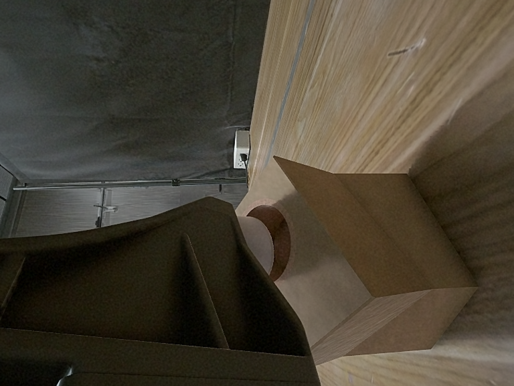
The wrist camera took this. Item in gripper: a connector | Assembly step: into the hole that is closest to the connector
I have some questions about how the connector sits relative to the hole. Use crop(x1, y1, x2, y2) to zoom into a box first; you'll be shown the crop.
crop(170, 150, 360, 340)
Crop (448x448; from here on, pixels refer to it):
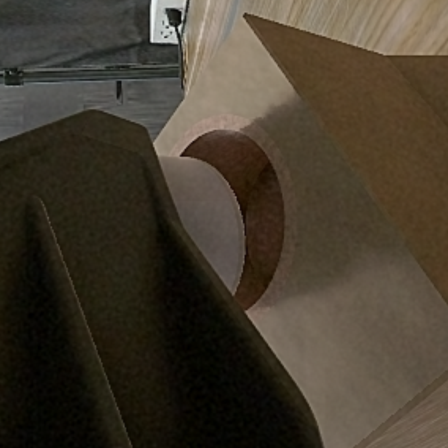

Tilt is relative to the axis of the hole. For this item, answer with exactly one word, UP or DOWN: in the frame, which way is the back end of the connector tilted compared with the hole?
DOWN

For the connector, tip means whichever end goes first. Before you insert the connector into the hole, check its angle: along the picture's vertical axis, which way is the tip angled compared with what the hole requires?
Up

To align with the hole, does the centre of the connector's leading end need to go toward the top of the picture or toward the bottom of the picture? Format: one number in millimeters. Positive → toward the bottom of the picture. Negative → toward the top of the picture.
-3.9

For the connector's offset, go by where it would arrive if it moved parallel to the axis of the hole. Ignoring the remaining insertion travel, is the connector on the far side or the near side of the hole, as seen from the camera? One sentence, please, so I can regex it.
It is on the far side.

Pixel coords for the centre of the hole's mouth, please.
(215, 222)

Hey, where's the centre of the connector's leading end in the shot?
(187, 240)

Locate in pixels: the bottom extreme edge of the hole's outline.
(213, 318)

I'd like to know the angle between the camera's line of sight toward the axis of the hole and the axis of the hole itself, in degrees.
48°

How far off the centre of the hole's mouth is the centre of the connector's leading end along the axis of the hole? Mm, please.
1.9 mm

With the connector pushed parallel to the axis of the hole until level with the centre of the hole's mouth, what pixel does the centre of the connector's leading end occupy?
(194, 240)

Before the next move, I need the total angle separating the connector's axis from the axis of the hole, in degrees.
3°
